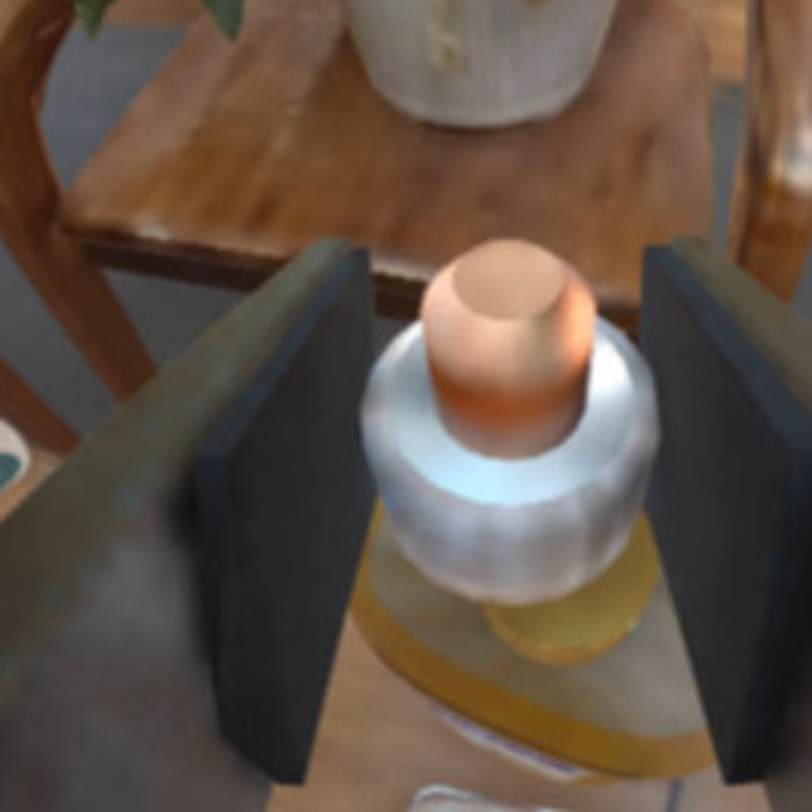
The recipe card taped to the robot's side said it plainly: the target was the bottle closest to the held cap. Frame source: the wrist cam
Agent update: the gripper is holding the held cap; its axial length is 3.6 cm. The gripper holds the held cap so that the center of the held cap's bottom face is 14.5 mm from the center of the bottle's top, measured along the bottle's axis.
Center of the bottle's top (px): (567, 556)
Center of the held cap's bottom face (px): (512, 484)
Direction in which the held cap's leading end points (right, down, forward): [-0.01, 0.63, 0.78]
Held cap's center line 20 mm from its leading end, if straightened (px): (510, 408)
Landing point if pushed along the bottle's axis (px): (513, 522)
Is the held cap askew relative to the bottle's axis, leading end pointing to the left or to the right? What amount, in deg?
1 deg right
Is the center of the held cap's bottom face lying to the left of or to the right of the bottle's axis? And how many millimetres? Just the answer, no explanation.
8 mm left
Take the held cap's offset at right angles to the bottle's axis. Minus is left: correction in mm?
8 mm
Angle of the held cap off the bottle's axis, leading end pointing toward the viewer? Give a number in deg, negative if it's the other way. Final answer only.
7
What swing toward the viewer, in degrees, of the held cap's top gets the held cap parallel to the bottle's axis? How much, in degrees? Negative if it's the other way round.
7
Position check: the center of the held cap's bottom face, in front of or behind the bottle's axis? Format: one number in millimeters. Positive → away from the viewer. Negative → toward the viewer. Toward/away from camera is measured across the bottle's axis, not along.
4
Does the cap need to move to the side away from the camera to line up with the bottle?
No
